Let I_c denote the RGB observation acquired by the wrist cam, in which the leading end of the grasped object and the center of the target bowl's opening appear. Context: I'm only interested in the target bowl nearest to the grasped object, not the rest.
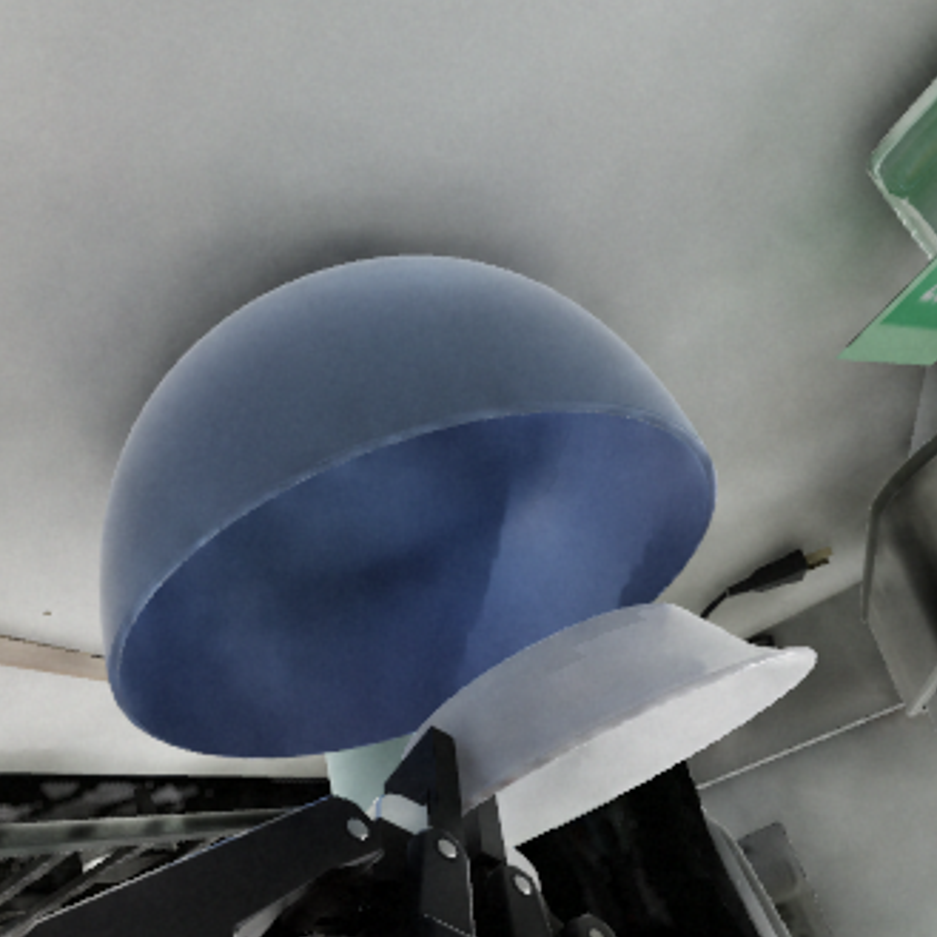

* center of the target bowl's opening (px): (426, 639)
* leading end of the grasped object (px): (538, 695)
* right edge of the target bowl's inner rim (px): (700, 521)
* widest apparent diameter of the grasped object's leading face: 312 px
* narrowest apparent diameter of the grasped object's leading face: 87 px
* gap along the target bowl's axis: 23 mm
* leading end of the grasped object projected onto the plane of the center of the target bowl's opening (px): (512, 633)
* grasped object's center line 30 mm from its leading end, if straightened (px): (575, 784)

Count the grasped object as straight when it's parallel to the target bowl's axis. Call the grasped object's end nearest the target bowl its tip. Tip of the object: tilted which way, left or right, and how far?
6° to the left

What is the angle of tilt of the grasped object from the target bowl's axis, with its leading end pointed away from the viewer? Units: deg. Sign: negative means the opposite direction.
0

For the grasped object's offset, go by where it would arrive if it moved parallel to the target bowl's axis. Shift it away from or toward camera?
Toward

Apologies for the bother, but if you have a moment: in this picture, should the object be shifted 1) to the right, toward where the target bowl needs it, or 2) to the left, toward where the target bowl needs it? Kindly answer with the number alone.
2
